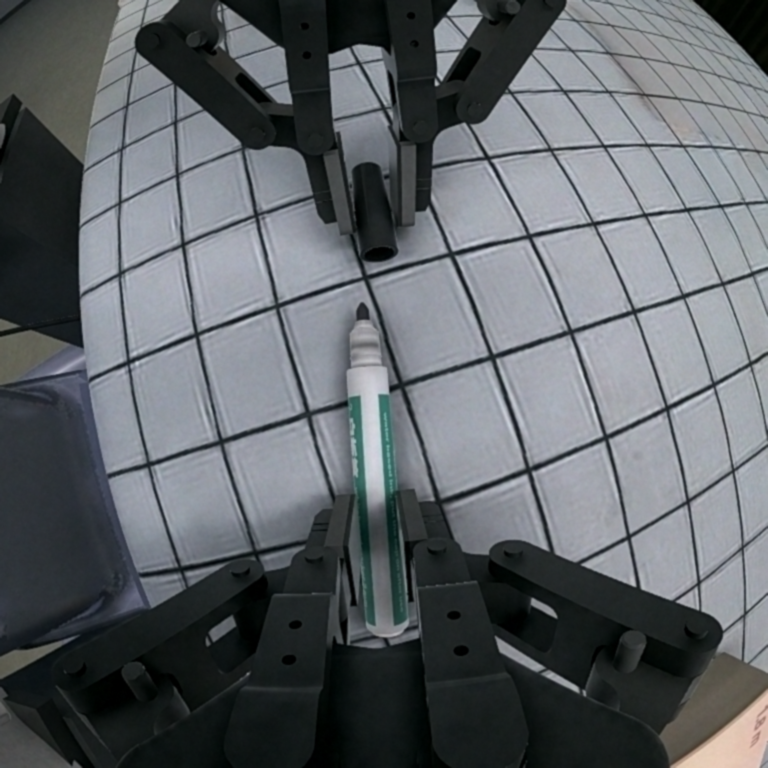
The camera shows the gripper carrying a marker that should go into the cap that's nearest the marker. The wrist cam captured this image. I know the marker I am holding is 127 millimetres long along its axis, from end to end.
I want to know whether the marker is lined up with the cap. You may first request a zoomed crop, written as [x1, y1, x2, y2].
[270, 230, 430, 390]
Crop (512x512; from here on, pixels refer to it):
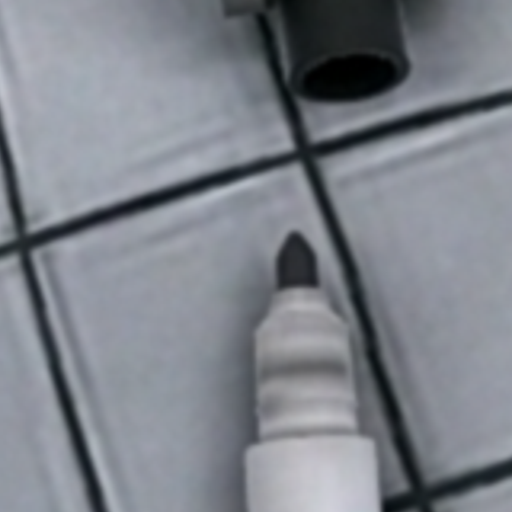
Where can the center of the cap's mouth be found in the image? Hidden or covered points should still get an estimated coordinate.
[349, 77]
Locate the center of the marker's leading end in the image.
[294, 231]
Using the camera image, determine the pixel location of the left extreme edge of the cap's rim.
[300, 83]
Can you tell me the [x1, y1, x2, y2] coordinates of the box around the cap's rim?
[301, 54, 397, 98]
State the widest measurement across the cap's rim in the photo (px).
98
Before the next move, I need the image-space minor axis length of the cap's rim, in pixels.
43
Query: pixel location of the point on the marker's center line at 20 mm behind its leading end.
[305, 395]
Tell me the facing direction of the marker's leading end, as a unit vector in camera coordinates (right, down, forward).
[-0.08, -0.99, 0.13]
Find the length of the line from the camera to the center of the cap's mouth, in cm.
16.0 cm
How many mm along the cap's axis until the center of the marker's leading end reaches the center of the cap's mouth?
19.9 mm
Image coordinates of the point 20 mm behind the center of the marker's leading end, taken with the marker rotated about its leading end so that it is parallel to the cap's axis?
[316, 394]
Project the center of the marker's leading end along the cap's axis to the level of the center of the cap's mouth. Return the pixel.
[275, 84]
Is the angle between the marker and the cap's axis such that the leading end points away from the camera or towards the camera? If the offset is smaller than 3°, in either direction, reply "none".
none
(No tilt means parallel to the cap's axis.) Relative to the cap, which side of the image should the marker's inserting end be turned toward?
Left
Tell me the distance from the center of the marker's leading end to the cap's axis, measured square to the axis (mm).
9.3
